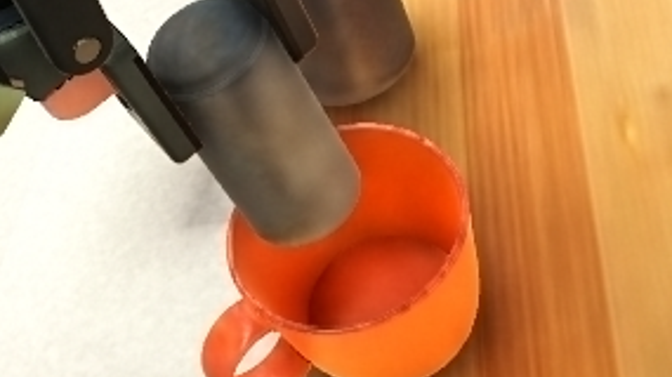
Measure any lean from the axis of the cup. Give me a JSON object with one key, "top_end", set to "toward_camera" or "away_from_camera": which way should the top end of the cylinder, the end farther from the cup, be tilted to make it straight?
{"top_end": "toward_camera"}
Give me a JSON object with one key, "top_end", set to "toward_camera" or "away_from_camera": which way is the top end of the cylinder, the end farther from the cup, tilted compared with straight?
{"top_end": "away_from_camera"}
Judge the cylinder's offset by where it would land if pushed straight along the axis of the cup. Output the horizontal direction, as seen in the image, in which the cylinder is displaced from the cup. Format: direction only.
left
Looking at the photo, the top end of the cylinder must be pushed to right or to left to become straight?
right
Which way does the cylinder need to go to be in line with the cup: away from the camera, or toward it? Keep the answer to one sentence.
It needs to go toward the camera.
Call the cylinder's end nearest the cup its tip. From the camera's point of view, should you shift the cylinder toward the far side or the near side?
The near side
